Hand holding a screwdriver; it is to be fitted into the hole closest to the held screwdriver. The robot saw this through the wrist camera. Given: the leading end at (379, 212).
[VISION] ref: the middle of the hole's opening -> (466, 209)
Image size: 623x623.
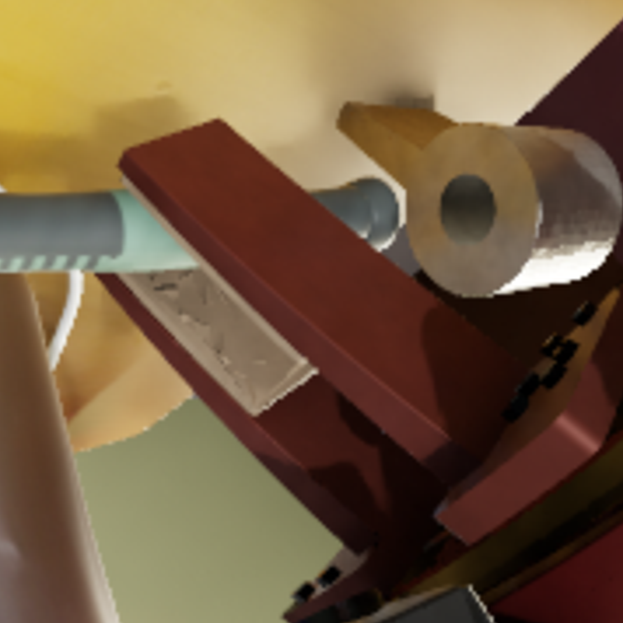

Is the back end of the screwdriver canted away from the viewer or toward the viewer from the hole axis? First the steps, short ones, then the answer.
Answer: If it were straight, the screwdriver would be seen about 46° from end-on
It's seen about 43° from end-on
Its back end leans 46 - 43 = 3° toward the viewer, so its leading end points away from the viewer
Answer: Toward
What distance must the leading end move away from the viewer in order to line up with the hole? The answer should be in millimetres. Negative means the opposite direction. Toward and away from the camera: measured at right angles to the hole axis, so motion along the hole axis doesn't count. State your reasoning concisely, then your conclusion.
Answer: Leading end at (379, 212), hole at (466, 209)
Gap along the axis ≈ 26.6 mm
Pushed straight in, it lands at (466, 210)
Its miss has a component of 0.7 px away from the viewer
Scale that way ≈ 3.43 px/mm
Offset = 0.7 / 3.43 = 0.2 mm
Answer: -0.2
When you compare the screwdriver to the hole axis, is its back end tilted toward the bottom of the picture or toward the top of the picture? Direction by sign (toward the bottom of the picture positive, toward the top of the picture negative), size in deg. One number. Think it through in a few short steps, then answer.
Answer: Leading end at (379, 212)
50 mm back along its center line: (162, 227)
If it were straight, that would be at (153, 210)
The difference has a component of 16.5 px toward the bottom of the picture
At about 6.18 px/mm, that's 16.5 / 6.18 = 2.7 mm
Its back end leans asin(2.7 / 50) = 3° that way, so its leading end points toward the top of the picture
Answer: 3
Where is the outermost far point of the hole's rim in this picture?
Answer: (439, 210)
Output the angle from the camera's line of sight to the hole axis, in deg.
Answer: 40
